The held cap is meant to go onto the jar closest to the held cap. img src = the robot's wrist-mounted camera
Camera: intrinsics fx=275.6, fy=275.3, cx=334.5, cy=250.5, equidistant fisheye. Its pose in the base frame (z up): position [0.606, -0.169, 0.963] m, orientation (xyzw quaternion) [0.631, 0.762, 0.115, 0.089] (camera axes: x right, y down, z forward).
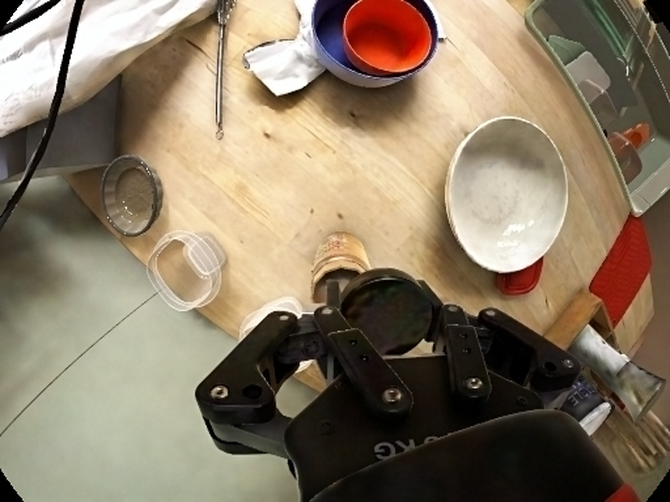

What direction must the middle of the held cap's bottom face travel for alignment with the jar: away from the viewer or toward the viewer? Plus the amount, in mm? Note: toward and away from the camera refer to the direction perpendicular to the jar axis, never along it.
Away, 4.2 mm

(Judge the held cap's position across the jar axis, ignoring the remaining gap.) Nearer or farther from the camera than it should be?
nearer

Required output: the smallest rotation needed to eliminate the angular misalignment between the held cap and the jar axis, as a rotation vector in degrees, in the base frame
[-1, 0, 0]

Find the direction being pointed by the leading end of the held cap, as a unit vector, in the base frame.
[-0.01, 0.01, -1.00]

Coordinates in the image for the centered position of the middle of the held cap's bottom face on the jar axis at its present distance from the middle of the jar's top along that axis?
[345, 323]

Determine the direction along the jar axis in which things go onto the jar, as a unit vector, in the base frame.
[0.00, 0.00, -1.00]

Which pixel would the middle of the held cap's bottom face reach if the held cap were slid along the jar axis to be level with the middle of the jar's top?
[373, 283]

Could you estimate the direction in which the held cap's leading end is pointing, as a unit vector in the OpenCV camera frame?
[0.00, -0.29, 0.96]

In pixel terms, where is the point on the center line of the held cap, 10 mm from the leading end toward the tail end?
[385, 318]

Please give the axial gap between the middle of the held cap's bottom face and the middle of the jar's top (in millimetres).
34.1 mm

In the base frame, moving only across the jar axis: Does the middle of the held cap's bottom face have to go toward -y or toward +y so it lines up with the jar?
-y

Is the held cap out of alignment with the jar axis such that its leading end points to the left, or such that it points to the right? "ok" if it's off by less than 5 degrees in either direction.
ok

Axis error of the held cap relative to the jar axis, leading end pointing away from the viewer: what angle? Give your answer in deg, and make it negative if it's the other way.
0

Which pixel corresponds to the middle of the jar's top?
[343, 295]

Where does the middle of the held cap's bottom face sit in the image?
[382, 308]

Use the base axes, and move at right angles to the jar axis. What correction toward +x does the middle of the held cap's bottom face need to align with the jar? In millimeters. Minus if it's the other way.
12.2
